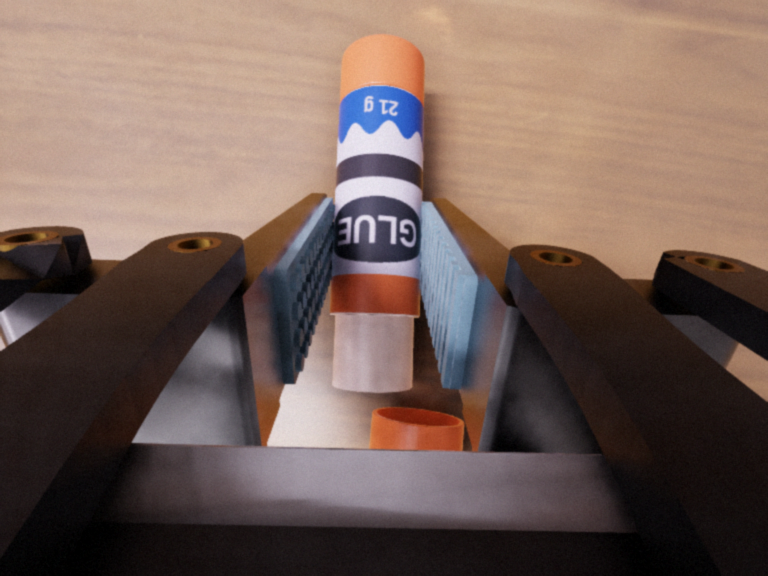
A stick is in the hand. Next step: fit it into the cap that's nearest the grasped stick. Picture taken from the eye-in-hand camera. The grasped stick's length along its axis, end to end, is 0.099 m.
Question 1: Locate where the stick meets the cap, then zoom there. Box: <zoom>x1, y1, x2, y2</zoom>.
<zoom>170, 160, 580, 570</zoom>
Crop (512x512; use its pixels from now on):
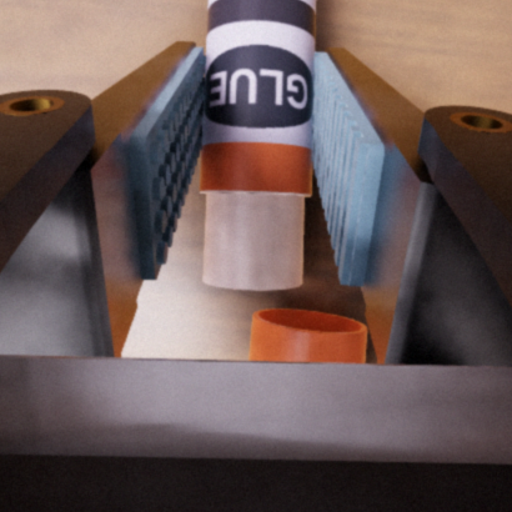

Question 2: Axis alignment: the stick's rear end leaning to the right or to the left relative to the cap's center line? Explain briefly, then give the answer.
Leading end at [252, 281]
50 mm back along its center line: [259, 69]
If it were straight, that would be at [274, 73]
The difference has a component of 13.8 px to the left
At about 4.09 px/mm, that's 13.8 / 4.09 = 3.4 mm
Its rear end leans asin(3.4 / 50) = 4° that way, so its leading end points to the right
=> Left

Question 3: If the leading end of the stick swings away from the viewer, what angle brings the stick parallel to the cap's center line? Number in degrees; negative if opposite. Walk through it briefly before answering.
If it were straight, the stick would be seen about 84° from end-on
It's seen about 81° from end-on
Its rear end leans 84 - 81 = 3° toward the viewer, so its leading end points away from the viewer
=> -3
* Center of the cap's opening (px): [309, 319]
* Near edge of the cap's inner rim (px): [312, 330]
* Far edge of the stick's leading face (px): [256, 274]
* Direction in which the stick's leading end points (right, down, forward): [-0.03, 0.99, -0.10]
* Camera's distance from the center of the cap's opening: 11.2 cm
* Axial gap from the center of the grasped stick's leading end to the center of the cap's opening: 7.2 mm
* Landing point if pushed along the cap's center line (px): [249, 314]
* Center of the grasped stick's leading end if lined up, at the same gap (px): [312, 287]
